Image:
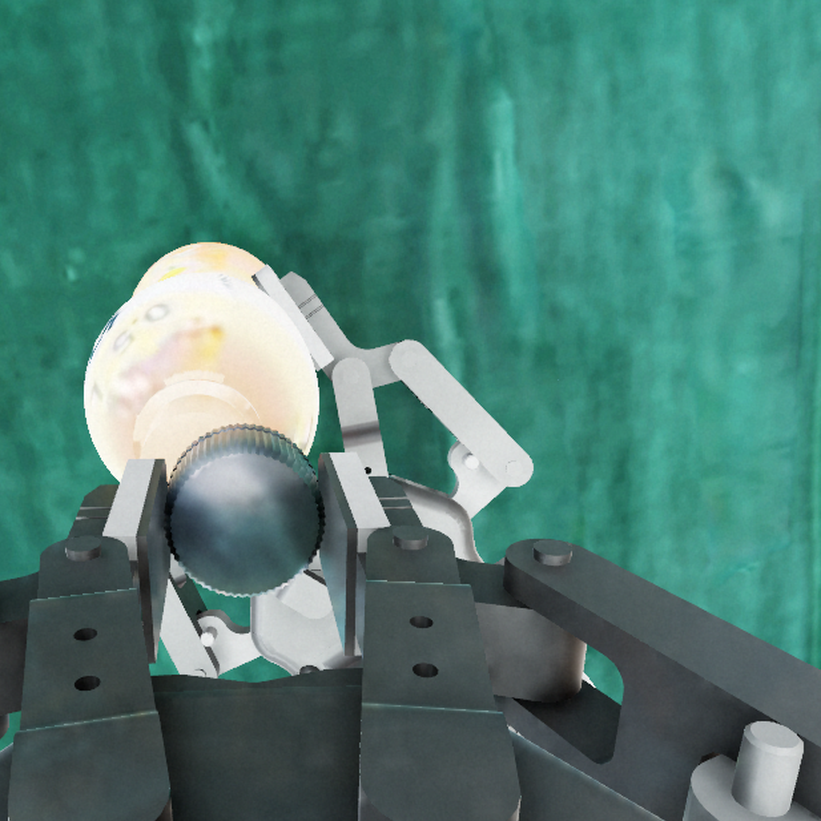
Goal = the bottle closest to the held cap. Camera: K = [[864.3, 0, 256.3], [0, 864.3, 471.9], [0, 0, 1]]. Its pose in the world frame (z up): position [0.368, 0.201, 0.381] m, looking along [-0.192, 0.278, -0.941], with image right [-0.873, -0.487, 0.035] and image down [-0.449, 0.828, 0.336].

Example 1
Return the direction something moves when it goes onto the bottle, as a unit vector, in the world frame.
[0.00, 0.00, -1.00]
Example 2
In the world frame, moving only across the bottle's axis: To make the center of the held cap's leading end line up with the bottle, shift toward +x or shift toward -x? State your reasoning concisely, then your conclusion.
Move to the right ≈ -9.6 mm, along [-0.89, -0.46, 0.00]
Move away from the viewer ≈ 0.4 mm, along [-0.46, 0.89, 0.00]
x: -9.6 × -0.89 + 0.4 × -0.46 = 8.4 mm
Answer: +x
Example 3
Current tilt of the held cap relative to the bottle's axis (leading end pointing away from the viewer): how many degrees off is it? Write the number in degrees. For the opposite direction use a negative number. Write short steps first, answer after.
If it were straight, the held cap would be seen about 21° from end-on
It's seen about 17° from end-on
Its rear end leans 21 - 17 = 4° toward the viewer, so its leading end points away from the viewer
Answer: 4
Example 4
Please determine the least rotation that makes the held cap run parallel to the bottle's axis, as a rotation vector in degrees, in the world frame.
[-4, -2, 0]
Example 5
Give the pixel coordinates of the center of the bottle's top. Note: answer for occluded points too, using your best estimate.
(196, 467)
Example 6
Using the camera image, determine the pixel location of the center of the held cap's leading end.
(243, 497)
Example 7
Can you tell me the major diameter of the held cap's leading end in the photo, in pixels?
152 px
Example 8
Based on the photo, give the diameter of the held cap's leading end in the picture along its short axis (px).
144 px
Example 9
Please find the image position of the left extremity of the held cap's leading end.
(166, 495)
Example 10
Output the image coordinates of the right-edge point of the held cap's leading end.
(318, 498)
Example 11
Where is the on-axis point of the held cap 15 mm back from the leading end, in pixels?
(244, 521)
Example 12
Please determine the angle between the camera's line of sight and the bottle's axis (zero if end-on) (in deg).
19°
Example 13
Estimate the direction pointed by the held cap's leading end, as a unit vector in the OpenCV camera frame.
[-0.04, -0.27, 0.96]
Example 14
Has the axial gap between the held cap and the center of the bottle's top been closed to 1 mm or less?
No
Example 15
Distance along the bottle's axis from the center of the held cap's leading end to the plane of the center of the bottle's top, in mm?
18.3 mm
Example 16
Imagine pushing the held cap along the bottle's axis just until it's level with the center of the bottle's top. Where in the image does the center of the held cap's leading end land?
(241, 466)
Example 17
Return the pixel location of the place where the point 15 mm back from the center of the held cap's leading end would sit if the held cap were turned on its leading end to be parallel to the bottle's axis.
(244, 527)
